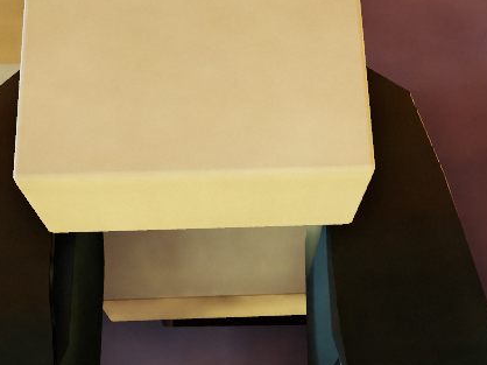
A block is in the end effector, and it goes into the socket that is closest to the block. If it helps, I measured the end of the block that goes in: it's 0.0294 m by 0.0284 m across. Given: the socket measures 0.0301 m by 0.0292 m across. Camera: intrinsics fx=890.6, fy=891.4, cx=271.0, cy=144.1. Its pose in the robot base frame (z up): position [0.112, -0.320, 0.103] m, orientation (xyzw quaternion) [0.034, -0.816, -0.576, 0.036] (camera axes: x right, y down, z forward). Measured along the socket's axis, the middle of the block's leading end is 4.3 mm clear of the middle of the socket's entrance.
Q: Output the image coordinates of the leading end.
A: [210, 219]
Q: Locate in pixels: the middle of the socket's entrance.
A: [260, 225]
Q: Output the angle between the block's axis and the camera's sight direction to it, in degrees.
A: 16°
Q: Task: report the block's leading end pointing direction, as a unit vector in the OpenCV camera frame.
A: [-0.04, 0.36, 0.93]
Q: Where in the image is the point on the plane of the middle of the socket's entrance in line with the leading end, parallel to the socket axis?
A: [210, 226]
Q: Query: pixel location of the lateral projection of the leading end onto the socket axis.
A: [261, 218]
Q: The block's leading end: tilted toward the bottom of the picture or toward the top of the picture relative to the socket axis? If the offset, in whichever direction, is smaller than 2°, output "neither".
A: neither
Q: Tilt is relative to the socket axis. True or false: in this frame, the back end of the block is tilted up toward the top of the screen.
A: True
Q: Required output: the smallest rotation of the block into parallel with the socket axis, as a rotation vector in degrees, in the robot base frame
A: [-2, 0, 0]
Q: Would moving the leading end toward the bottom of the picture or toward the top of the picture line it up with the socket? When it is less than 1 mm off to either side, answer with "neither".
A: neither
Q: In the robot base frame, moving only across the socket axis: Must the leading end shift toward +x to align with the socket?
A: No
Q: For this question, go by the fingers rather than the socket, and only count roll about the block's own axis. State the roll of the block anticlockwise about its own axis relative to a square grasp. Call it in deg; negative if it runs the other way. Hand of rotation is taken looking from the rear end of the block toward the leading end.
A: 1
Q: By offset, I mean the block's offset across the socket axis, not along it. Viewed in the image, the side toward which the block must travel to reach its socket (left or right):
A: Right
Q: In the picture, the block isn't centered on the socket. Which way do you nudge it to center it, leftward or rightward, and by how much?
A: Rightward, 7.6 mm
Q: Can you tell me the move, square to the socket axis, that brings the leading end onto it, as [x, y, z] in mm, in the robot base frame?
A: [-7.6, -0.4, -0.1]
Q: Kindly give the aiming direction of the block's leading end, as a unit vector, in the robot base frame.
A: [-0.05, 1.00, 0.03]
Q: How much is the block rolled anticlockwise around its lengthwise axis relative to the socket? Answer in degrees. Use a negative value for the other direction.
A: 1
